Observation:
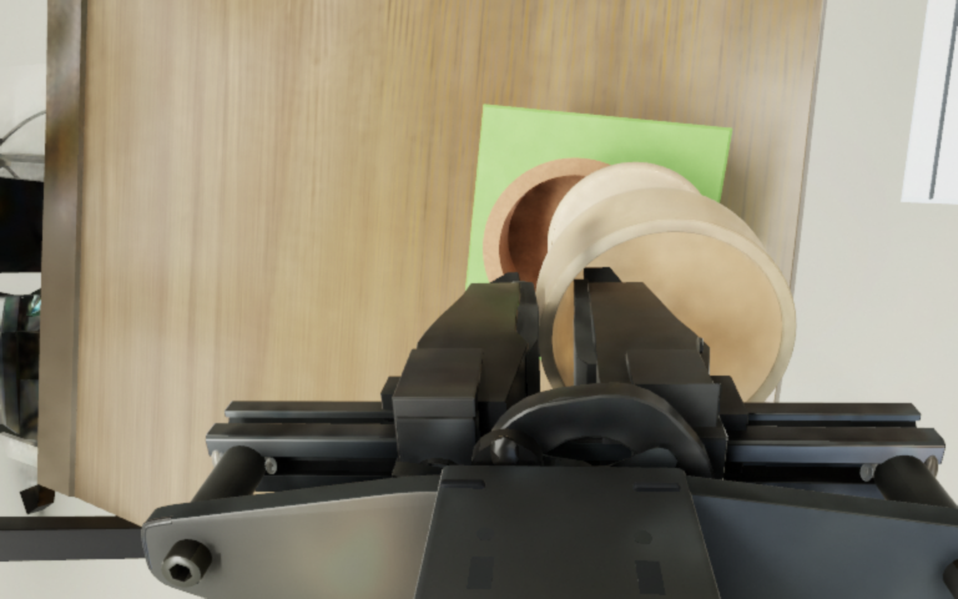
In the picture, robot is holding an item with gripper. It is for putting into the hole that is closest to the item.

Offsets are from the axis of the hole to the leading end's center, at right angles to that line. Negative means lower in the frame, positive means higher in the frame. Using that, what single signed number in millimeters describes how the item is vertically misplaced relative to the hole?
+5.1 mm
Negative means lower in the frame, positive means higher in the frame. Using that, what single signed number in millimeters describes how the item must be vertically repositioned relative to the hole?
-5.1 mm
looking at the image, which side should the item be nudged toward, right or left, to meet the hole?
left
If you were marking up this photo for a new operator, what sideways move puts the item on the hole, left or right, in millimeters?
Left, 14.6 mm
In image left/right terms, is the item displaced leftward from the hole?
No
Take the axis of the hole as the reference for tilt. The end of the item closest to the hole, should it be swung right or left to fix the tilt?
It should be swung right.
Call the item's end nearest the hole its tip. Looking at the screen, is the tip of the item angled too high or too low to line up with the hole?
Too high
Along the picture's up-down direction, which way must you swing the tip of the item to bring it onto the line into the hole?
Downward
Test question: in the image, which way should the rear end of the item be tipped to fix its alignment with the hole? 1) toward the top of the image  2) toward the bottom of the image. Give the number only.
1
